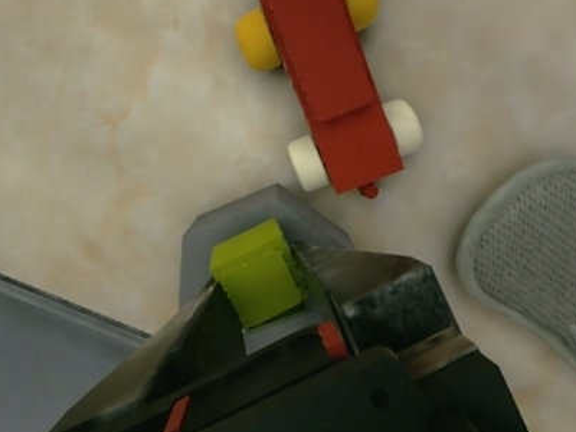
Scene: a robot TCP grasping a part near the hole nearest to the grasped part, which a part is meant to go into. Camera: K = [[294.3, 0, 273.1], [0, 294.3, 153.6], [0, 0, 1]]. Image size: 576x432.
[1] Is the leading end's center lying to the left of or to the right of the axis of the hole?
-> left
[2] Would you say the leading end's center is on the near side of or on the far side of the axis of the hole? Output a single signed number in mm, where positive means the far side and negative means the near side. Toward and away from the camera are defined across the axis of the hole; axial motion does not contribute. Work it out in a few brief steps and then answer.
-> Leading end at (258, 259), hole at (265, 293)
Gap along the axis ≈ 5.6 mm
Pushed straight in, it lands at (259, 253)
Its miss has a component of 38.7 px to the near side
Scale that way ≈ 1.81 px/mm
Offset = 38.7 / 1.81 = 21.4 mm
=> -21.4
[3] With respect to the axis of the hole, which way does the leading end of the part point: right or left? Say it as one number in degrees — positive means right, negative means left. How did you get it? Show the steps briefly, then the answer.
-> Leading end at (258, 259)
20 mm back along its center line: (261, 284)
If it were straight, that would be at (253, 285)
The difference has a component of 7.9 px right
At about 2.43 px/mm, that's 7.9 / 2.43 = 3.3 mm
Its tail end leans asin(3.3 / 20) = 9° that way, so its leading end points left
=> -9
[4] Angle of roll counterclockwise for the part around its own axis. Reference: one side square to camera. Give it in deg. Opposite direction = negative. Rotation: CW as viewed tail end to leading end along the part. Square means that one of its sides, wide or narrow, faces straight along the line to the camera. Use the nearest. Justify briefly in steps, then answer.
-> Across its leading end, its midline runs from (227, 274) to (288, 245)
Square to the camera, that would run from (224, 266) to (290, 254)
So it's rolled about 17° counterclockwise
=> +17
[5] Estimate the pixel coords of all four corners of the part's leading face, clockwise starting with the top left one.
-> (212, 247), (274, 217), (300, 272), (242, 301)
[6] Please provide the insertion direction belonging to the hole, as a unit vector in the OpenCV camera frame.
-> [0.04, -0.18, 0.98]
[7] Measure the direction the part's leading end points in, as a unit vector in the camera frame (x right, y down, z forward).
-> [-0.13, -0.16, 0.98]
